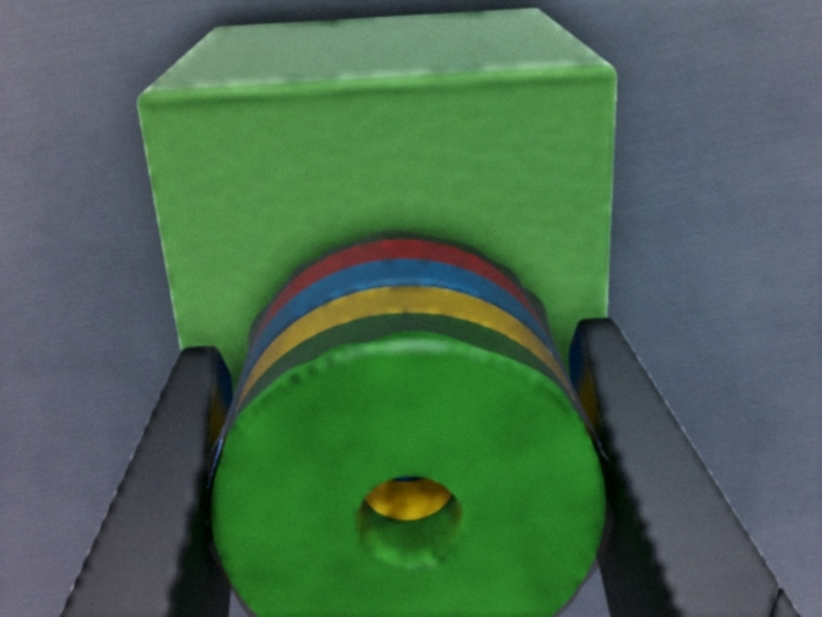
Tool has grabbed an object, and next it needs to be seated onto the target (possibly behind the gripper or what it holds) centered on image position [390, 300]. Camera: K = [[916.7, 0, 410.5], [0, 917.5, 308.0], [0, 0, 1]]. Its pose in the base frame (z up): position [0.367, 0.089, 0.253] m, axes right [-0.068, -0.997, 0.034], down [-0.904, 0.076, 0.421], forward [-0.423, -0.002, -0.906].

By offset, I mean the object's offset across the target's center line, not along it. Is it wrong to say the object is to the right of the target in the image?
No

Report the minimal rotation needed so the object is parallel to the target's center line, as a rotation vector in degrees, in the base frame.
[0, -2, 0]

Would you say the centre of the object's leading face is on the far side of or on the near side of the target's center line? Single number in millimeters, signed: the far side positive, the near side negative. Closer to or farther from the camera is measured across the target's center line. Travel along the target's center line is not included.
10

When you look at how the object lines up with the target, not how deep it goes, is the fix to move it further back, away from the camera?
No

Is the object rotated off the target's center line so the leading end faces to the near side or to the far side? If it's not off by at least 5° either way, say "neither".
neither

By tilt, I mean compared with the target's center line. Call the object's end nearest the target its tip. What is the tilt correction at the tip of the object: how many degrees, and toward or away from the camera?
2° toward the camera

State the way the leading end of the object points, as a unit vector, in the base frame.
[-0.03, 0.00, -1.00]

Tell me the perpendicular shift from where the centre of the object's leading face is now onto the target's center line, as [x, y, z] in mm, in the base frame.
[10.2, 0.6, 0.0]

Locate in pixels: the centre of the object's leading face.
(400, 379)

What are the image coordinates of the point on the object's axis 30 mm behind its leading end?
(407, 506)

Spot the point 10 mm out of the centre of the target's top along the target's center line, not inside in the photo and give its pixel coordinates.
(391, 332)

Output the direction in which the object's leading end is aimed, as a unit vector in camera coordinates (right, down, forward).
[-0.03, -0.39, 0.92]

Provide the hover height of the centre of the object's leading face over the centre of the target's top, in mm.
4 mm

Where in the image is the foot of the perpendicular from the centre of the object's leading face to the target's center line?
(390, 313)

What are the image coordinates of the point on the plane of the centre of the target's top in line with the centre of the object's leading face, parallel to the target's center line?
(399, 364)
